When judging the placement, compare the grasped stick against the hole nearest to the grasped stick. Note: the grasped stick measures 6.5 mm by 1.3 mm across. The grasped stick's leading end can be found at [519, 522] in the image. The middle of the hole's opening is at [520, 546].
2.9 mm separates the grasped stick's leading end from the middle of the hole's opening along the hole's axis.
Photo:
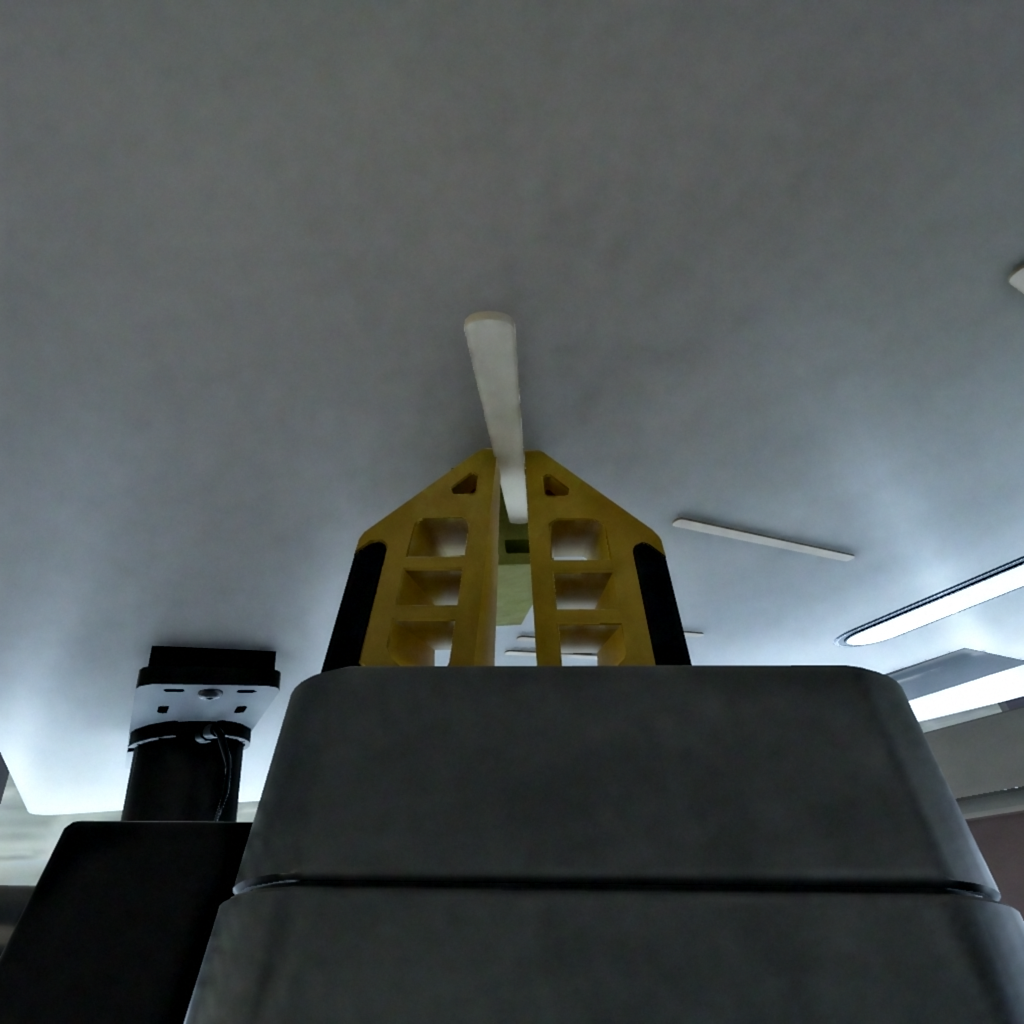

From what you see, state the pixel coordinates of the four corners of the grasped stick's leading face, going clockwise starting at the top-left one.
[511, 520], [526, 520], [526, 523], [511, 523]

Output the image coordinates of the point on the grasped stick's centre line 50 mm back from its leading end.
[514, 488]

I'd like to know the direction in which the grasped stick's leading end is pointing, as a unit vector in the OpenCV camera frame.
[0.04, 0.20, 0.98]

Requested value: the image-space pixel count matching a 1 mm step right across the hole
2.9

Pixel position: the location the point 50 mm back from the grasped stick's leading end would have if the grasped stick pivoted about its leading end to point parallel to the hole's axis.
[556, 429]

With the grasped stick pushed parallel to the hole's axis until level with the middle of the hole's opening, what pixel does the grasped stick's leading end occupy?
[517, 526]

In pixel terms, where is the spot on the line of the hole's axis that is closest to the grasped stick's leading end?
[521, 542]

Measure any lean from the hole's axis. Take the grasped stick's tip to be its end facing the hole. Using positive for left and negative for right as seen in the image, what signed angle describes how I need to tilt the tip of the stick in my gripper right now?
5.0°

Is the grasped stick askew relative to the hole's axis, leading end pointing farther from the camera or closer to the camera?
farther

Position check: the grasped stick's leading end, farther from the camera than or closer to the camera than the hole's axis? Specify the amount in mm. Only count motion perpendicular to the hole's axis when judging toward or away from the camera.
farther, 7.4 mm

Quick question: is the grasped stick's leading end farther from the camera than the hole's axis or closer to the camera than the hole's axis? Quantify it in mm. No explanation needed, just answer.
farther, 7.4 mm

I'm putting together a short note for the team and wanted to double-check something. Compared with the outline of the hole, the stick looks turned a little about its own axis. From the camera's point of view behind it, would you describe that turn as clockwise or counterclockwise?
Clockwise

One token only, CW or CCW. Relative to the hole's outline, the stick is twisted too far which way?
CW

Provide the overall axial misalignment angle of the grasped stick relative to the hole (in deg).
26.2 degrees
